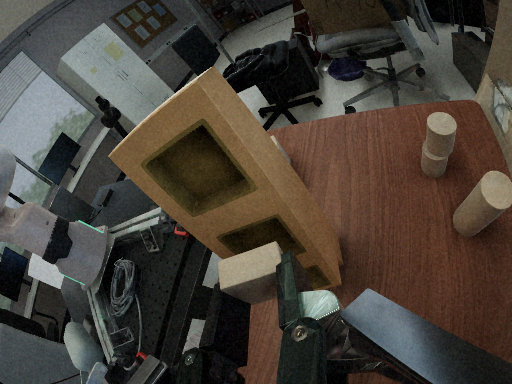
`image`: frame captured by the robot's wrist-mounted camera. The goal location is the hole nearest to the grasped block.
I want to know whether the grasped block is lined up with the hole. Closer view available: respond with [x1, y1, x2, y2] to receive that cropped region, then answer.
[160, 150, 340, 330]
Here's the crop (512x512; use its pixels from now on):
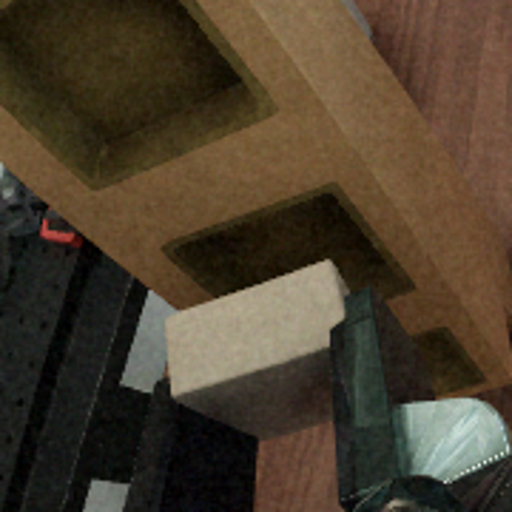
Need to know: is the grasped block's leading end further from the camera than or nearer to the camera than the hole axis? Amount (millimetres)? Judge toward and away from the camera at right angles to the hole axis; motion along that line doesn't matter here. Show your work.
Leading end at [274, 327], hole at [291, 271]
Gap along the axis ≈ 13.2 mm
Pushed straight in, it lands at [277, 266]
Its miss has a component of 4.1 px nearer to the camera
Scale that way ≈ 3.03 px/mm
Offset = 4.1 / 3.03 = 1.4 mm
=> nearer, 1.4 mm
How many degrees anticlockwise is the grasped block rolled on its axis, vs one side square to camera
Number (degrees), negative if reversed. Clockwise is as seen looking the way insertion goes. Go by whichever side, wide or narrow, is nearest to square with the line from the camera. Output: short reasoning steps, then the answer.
Across its leading end, its midline runs from [198, 352] to [355, 299]
Square to the camera, that would run from [190, 341] to [358, 310]
So it's rolled about 16° anticlockwise
=> 16
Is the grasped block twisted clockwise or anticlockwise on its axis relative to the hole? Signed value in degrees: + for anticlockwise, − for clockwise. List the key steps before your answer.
Across its leading end, its midline runs from [198, 352] to [355, 299]
Matched to the hole, that would run from [205, 357] to [350, 292]
So it's rolled about 10° clockwise
=> -10
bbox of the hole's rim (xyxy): [167, 191, 407, 329]
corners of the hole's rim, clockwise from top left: [167, 249], [330, 191], [407, 288], [262, 329]
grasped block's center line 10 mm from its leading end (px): [284, 377]
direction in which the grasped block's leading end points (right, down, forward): [-0.16, -0.64, 0.75]
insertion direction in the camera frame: [0.04, -0.67, 0.75]
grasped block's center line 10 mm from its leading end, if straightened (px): [272, 378]
